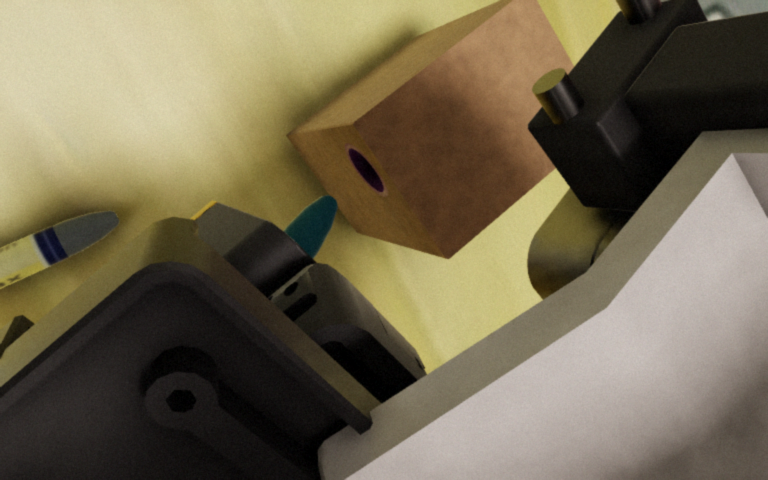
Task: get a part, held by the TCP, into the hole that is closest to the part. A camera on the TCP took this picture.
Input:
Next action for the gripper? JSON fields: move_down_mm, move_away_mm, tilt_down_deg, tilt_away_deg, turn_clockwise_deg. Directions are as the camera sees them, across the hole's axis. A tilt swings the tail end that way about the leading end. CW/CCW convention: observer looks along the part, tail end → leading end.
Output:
{"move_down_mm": -0.4, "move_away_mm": 0.1, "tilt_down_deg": -14, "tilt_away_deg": 13, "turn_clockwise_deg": 0}
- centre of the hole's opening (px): (366, 170)
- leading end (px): (331, 199)
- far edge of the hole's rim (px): (360, 174)
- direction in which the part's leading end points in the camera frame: [0.52, -0.77, 0.38]
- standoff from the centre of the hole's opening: 1.18 cm
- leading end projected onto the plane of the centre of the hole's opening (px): (366, 171)
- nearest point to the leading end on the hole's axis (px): (330, 198)
